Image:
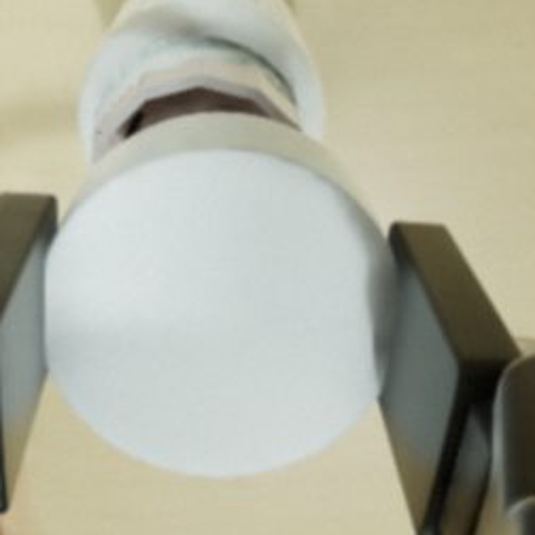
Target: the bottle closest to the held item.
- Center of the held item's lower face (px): (220, 272)
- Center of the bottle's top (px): (200, 185)
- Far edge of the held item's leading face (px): (217, 412)
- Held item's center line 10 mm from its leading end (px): (220, 304)
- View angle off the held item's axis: 23.2 degrees
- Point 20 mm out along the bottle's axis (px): (198, 237)
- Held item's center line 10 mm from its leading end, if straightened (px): (220, 309)
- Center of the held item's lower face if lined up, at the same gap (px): (196, 271)
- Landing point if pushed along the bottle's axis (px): (220, 186)
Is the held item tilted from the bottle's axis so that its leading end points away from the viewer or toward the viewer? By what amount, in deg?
4.3 degrees away
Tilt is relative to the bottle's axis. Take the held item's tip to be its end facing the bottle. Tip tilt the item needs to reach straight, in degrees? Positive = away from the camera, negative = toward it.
-4.3°
